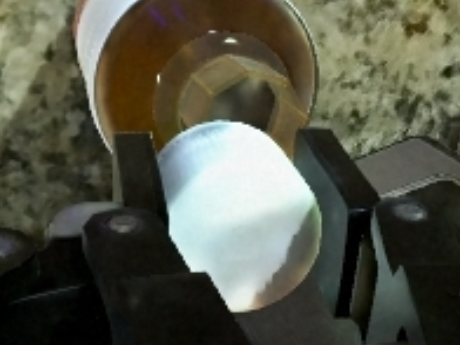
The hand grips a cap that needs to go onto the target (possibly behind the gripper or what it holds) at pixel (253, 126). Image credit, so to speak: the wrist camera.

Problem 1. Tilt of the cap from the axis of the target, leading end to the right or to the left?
Right

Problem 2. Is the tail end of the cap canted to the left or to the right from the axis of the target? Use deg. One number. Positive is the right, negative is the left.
-2

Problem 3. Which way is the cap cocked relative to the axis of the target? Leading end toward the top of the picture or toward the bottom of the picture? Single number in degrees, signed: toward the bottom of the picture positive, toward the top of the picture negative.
-5

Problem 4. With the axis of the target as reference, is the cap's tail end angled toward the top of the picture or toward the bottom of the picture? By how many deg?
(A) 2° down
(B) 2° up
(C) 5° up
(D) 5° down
D

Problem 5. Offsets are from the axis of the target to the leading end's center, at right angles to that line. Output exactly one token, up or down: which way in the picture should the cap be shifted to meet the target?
up

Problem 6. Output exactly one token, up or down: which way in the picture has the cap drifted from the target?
down
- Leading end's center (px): [219, 192]
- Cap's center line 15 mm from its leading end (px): [231, 224]
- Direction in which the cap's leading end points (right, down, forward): [-0.02, -0.31, 0.95]
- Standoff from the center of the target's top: 14.2 mm
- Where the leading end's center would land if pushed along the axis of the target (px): [205, 172]
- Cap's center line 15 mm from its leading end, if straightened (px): [235, 217]
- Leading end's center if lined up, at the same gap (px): [270, 143]
